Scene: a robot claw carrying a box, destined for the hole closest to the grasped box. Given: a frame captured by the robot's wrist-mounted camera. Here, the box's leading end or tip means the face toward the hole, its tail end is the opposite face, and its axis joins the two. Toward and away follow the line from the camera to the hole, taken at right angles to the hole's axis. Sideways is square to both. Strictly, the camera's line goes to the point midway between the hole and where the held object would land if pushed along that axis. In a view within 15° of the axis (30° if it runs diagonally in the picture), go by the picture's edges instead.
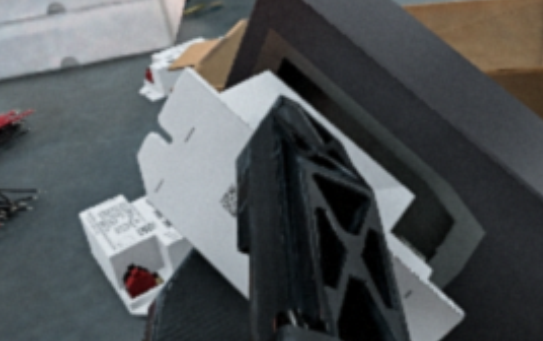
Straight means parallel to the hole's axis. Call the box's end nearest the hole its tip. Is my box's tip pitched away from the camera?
Yes.

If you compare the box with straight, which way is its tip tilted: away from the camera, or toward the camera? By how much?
Away from the camera, 16 degrees
